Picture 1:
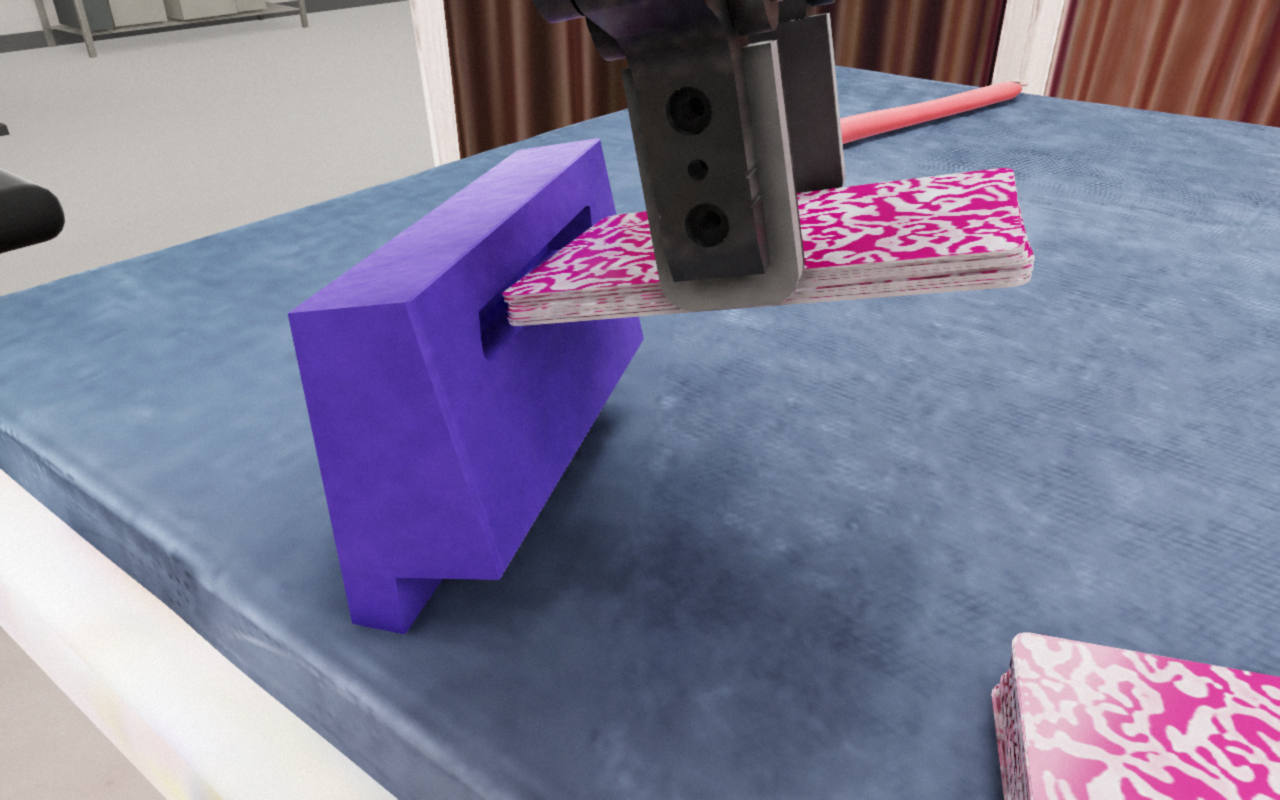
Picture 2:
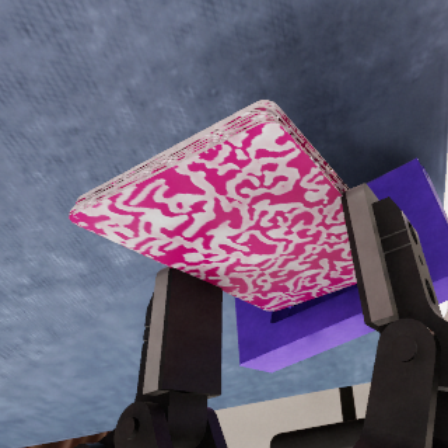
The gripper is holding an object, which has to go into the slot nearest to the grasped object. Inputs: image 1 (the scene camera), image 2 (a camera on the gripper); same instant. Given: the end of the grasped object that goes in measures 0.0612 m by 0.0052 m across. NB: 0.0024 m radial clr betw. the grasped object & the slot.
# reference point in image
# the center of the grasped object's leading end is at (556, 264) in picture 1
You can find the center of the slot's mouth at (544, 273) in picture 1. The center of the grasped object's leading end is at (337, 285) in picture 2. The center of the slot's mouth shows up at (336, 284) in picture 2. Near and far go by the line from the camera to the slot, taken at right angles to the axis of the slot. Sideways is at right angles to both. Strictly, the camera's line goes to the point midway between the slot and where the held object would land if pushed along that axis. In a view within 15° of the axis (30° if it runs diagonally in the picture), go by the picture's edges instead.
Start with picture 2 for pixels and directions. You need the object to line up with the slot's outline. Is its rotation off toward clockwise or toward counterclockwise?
It's off toward clockwise.

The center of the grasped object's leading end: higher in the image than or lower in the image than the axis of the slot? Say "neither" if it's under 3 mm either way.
neither

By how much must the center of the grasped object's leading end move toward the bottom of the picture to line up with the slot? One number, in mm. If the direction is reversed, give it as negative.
-0.1

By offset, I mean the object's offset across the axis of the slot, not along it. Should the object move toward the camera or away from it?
away

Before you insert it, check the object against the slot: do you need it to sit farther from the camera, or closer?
Farther

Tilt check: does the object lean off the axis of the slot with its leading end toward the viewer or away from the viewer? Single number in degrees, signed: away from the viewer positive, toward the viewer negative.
1

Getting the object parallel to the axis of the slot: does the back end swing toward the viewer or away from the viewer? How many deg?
1° away

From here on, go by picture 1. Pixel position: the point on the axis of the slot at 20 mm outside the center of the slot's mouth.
(634, 264)

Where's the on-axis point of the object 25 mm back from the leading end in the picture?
(671, 252)

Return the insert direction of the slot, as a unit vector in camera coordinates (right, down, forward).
[-0.94, 0.05, 0.33]

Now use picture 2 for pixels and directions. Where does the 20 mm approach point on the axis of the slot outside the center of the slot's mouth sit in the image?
(311, 268)

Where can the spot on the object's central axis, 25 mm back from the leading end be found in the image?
(304, 263)

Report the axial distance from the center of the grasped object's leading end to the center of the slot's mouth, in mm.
3.9

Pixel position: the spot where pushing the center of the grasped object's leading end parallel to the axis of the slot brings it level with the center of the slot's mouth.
(341, 288)

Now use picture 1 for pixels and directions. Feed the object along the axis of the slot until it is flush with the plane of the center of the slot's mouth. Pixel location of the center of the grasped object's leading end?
(538, 266)
